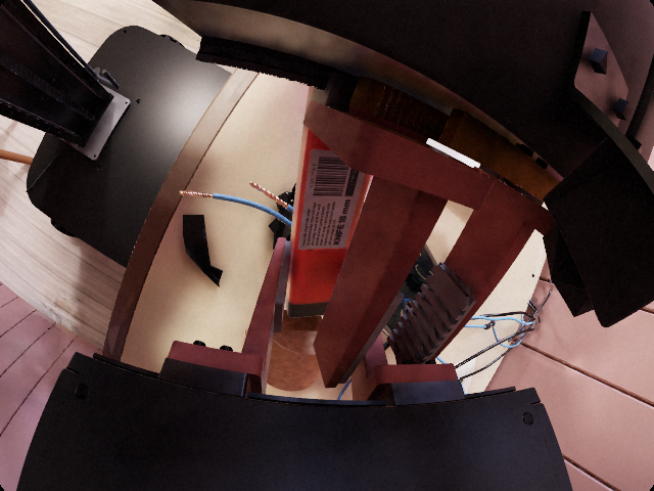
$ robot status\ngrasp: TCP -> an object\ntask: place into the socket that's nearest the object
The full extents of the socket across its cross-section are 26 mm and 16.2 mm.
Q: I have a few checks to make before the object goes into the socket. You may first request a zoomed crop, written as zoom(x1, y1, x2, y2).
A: zoom(210, 150, 460, 400)
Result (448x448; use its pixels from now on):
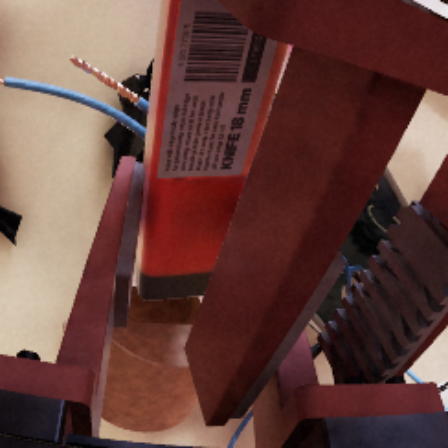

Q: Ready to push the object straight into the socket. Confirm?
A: Not yet. Swing the object's tail end 6.1 degrees right and 14.7 degrees farther from the camera, pivoting on its leading end. Shift the object 0.8 mm right and 1.6 mm closer to the camera. Then slide it straight in.

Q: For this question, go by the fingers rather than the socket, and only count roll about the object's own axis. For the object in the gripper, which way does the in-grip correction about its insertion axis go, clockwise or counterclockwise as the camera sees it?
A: clockwise

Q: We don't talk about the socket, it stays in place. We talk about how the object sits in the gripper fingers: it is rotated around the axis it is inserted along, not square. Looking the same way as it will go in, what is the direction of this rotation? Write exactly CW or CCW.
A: CCW

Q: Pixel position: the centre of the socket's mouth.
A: x=166, y=305

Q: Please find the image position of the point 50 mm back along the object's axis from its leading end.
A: x=195, y=171

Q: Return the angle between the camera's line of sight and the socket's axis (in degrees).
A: 45.8 degrees

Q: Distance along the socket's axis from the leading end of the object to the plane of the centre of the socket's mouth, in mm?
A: 9.5 mm

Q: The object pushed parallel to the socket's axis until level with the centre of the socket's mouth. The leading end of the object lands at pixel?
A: x=165, y=301

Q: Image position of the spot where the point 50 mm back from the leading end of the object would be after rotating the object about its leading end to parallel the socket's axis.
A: x=225, y=153

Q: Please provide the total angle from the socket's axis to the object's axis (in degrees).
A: 15.9 degrees
